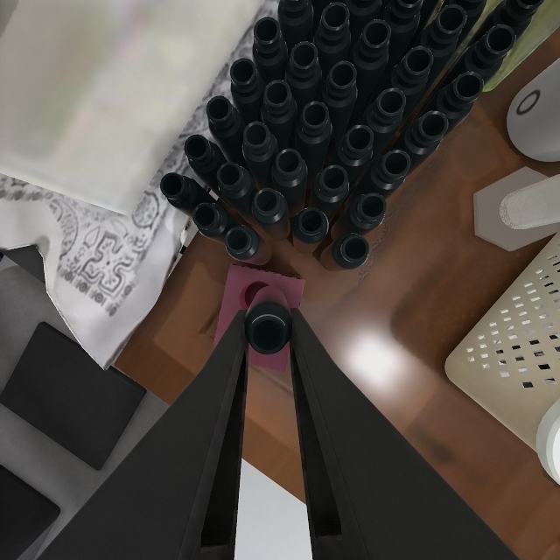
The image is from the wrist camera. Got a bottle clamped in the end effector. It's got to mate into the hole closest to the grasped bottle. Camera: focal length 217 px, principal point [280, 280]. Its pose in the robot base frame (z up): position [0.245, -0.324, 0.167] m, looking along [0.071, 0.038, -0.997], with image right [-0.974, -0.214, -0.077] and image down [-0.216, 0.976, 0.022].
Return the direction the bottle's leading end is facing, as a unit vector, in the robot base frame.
[0.12, -0.03, -0.99]
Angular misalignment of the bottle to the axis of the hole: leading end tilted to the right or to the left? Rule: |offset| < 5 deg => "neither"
Left
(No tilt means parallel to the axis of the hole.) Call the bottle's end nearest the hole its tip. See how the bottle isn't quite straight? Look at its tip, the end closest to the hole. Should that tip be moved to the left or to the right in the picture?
Right
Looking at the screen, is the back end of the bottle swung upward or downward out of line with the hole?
downward
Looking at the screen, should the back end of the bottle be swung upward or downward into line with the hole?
upward
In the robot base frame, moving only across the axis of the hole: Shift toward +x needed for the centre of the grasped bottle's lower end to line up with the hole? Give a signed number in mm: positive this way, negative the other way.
+8.2
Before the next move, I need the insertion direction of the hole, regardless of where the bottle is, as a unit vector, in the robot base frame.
[0.00, 0.00, -1.00]
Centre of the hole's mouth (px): [257, 299]
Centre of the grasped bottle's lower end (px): [270, 301]
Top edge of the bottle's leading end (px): [270, 285]
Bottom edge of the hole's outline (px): [257, 317]
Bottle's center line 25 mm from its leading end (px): [269, 309]
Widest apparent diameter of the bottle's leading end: 31 px
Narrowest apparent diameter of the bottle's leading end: 31 px
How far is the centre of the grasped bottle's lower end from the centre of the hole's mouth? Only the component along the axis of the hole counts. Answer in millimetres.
Can't tell exactly from nearly end-on: roughly 0 to 14 mm. A side view would help.
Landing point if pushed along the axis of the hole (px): [270, 300]
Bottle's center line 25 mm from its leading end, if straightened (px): [263, 307]
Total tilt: 7 deg
